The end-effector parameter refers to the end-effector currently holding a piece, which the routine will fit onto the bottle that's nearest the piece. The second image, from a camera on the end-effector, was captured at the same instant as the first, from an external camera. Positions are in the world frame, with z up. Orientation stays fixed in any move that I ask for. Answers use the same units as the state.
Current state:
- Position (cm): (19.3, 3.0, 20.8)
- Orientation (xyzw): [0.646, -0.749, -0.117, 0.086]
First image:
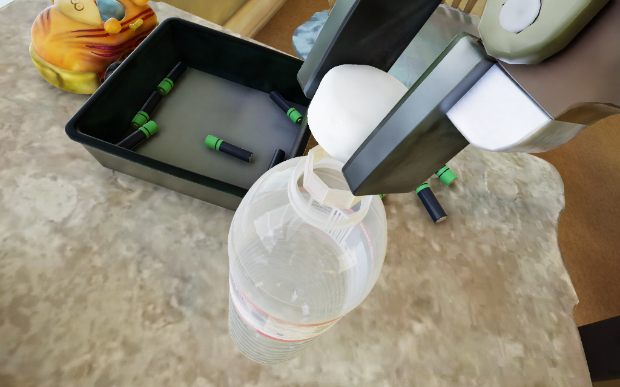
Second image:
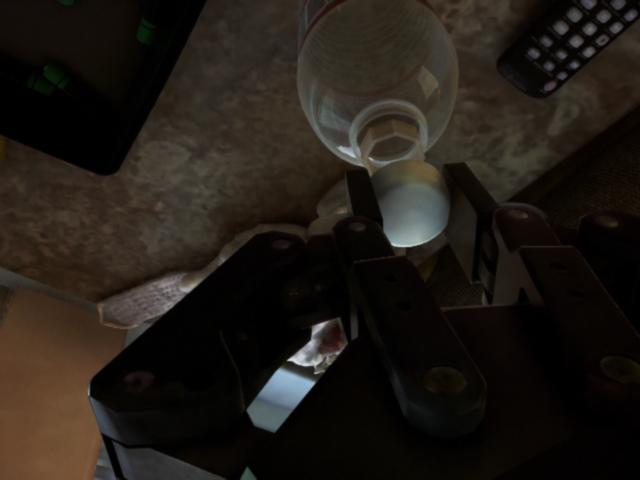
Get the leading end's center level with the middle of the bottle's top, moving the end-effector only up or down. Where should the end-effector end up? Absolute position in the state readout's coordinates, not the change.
(19.3, 3.0, 19.0)
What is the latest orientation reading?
[0.646, -0.749, -0.117, 0.086]
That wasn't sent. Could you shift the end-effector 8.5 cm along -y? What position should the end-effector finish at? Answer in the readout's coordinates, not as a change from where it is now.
(19.3, -5.5, 20.8)
